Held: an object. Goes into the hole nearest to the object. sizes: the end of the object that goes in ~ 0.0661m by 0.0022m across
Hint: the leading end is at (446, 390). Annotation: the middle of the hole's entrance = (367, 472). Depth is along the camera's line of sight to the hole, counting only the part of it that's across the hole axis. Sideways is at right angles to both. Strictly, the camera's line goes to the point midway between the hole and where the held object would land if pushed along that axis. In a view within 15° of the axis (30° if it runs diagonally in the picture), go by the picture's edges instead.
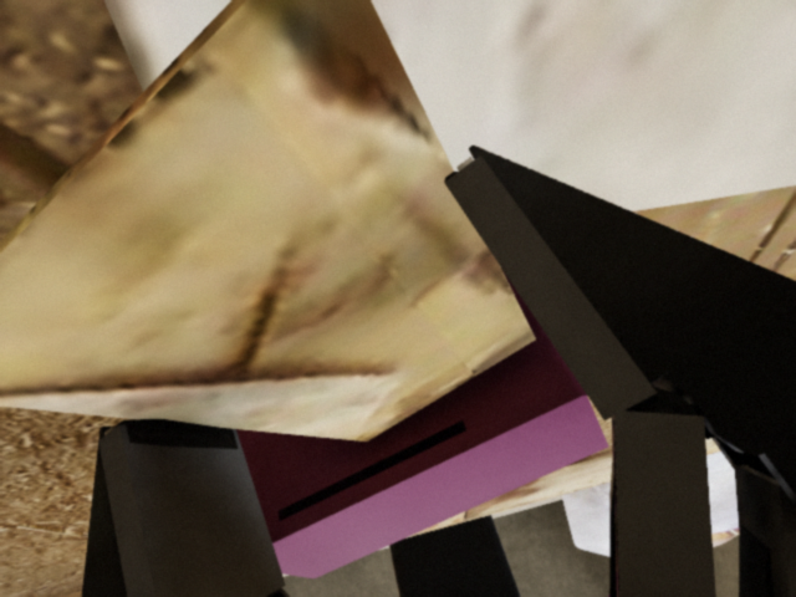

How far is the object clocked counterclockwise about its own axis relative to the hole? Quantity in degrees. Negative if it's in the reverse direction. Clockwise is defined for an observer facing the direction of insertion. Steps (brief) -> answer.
Across its leading end, its midline runs from (367, 438) to (533, 336)
Matched to the hole, that would run from (365, 435) to (536, 340)
So it's rolled about 2° counterclockwise
So: 2

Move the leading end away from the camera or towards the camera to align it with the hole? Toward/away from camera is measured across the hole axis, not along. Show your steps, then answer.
Leading end at (446, 390), hole at (367, 472)
Gap along the axis ≈ 3.7 mm
Pushed straight in, it lands at (450, 394)
Its miss has a component of 26.6 px towards the camera
Scale that way ≈ 2.81 px/mm
Offset = 26.6 / 2.81 = 9.5 mm
So: away

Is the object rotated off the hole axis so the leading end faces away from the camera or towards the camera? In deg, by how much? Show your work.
Leading end at (446, 390)
50 mm back along its center line: (353, 344)
If it were straight, that would be at (359, 301)
The difference has a component of 17.6 px towards the camera
At about 3.24 px/mm, that's 17.6 / 3.24 = 5.4 mm
Its tail end leans asin(5.4 / 50) = 6° that way, so its leading end points away from the camera
So: away, 6 degrees

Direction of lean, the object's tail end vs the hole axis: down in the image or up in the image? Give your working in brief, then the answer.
Leading end at (446, 390)
50 mm back along its center line: (353, 344)
If it were straight, that would be at (359, 301)
The difference has a component of 39.1 px down in the image
At about 4.61 px/mm, that's 39.1 / 4.61 = 8.5 mm
Its tail end leans asin(8.5 / 50) = 10° that way, so its leading end points up in the image
So: down

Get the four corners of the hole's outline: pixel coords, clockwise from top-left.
(278, 511), (462, 420), (466, 430), (278, 521)

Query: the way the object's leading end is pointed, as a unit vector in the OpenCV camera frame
[0.48, 0.36, 0.80]

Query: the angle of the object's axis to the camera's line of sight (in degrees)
25 degrees
